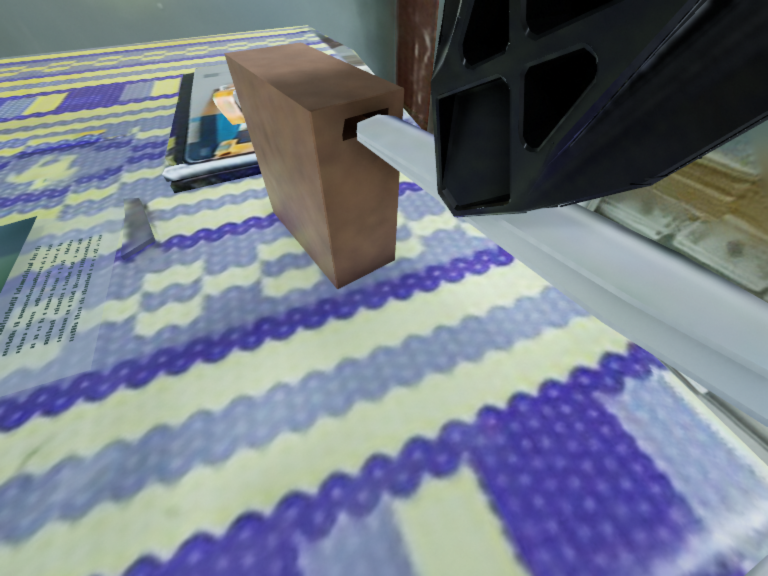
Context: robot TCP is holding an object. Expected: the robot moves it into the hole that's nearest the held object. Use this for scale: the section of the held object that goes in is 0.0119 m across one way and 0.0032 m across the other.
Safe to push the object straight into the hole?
Not yet. Turn the object 6° clockwise, as seen from its back end. Then slide it straight in.

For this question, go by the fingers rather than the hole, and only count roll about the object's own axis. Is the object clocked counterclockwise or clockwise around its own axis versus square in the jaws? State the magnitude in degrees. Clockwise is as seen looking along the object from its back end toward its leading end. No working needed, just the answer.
counterclockwise, 6°
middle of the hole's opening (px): [365, 124]
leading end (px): [367, 122]
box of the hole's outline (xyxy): [342, 107, 388, 141]
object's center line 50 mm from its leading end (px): [548, 232]
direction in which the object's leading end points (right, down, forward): [-0.59, -0.62, 0.52]
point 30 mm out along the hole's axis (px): [454, 177]

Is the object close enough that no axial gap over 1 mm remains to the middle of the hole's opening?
yes
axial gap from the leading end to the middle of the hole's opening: 0.2 mm
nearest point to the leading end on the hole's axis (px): [366, 124]
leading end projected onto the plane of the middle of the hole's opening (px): [367, 122]
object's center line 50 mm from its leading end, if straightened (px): [549, 231]
